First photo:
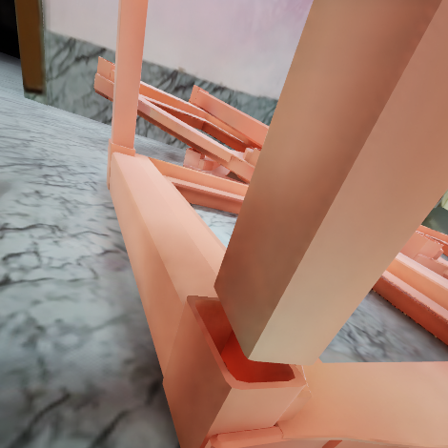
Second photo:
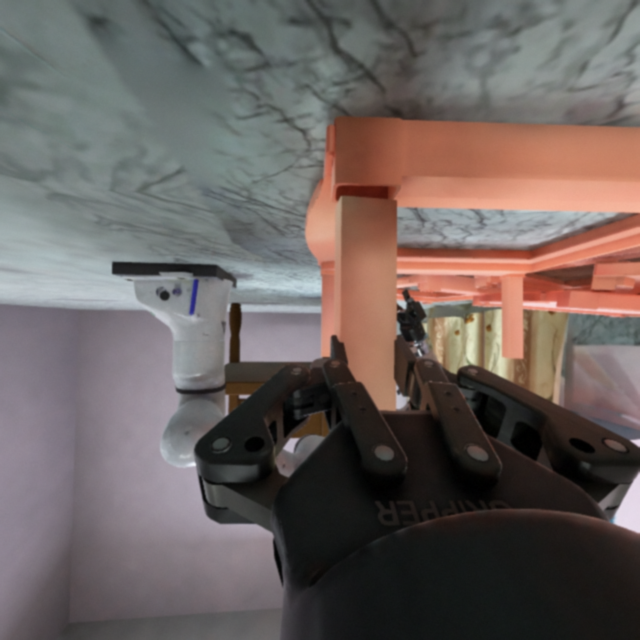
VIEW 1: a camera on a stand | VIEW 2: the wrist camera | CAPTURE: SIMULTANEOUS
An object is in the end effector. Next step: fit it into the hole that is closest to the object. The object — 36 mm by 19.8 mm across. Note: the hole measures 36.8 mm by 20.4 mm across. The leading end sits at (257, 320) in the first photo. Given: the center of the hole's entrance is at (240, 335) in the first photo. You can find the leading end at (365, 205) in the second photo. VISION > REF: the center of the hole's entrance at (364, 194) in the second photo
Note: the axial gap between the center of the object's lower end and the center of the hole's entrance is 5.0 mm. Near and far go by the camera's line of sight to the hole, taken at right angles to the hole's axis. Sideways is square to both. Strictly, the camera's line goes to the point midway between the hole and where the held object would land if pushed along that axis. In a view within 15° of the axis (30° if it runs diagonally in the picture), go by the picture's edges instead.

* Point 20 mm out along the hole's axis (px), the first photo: (271, 271)
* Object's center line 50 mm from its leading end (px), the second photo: (364, 282)
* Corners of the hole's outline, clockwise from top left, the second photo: (336, 184), (399, 186), (389, 202), (334, 201)
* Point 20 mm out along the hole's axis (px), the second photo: (364, 225)
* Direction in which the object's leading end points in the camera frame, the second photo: [0.01, -1.00, 0.02]
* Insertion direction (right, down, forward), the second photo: [0.01, -1.00, 0.02]
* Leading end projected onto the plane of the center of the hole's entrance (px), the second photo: (365, 197)
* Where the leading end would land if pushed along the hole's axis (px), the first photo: (251, 333)
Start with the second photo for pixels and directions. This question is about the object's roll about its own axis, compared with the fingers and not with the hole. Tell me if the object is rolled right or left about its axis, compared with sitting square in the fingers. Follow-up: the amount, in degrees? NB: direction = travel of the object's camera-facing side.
Right, 7 deg
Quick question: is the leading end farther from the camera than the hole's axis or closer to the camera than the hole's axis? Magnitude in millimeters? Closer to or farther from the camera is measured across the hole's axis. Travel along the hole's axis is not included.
Farther, 4.4 mm
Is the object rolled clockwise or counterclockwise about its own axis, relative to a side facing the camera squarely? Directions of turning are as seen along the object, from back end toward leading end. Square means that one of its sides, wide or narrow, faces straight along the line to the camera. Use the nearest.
Clockwise
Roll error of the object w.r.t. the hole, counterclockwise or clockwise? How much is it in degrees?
Clockwise, 7 deg
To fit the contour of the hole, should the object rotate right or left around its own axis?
Left
